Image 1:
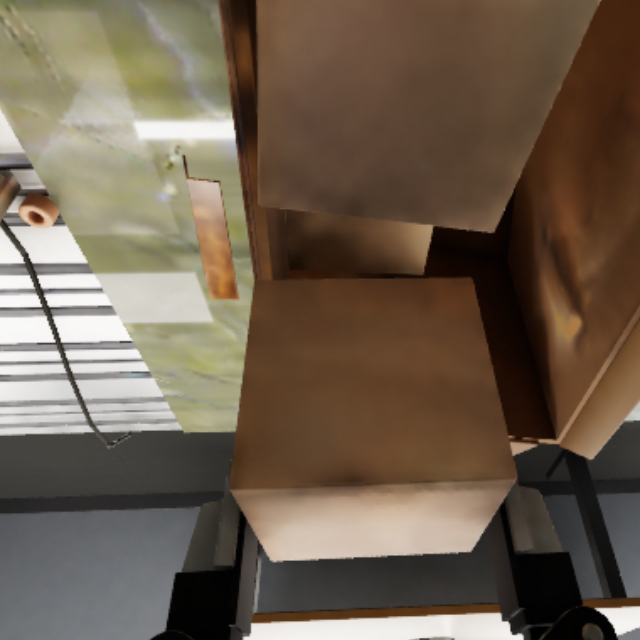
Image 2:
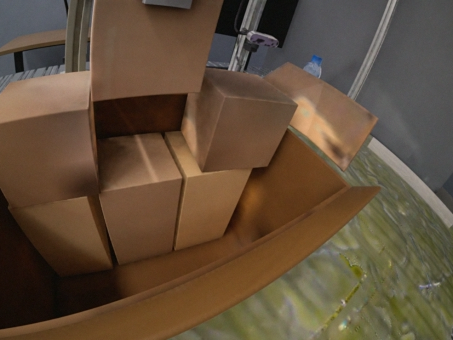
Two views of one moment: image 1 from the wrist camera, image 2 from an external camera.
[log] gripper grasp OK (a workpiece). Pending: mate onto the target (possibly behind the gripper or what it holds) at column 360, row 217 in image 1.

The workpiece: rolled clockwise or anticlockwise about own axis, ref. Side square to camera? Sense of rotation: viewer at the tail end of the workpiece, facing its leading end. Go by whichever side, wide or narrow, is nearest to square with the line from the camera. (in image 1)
clockwise

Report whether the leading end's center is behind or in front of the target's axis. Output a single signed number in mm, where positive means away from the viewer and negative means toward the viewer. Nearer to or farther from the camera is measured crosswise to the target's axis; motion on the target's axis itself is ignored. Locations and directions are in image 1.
0

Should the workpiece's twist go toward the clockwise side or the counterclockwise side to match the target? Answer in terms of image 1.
clockwise

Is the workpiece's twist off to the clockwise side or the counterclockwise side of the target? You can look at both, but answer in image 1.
counterclockwise
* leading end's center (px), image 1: (364, 341)
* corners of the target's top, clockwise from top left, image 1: (278, 143), (450, 154), (424, 274), (287, 268)
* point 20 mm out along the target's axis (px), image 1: (362, 254)
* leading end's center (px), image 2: (137, 76)
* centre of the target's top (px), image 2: (134, 156)
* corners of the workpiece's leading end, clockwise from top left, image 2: (89, 65), (166, 61), (200, 93), (91, 102)
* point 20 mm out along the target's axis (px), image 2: (134, 132)
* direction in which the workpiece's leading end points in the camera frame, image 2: [-0.25, 0.73, 0.64]
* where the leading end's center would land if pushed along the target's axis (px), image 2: (134, 156)
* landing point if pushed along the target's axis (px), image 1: (361, 217)
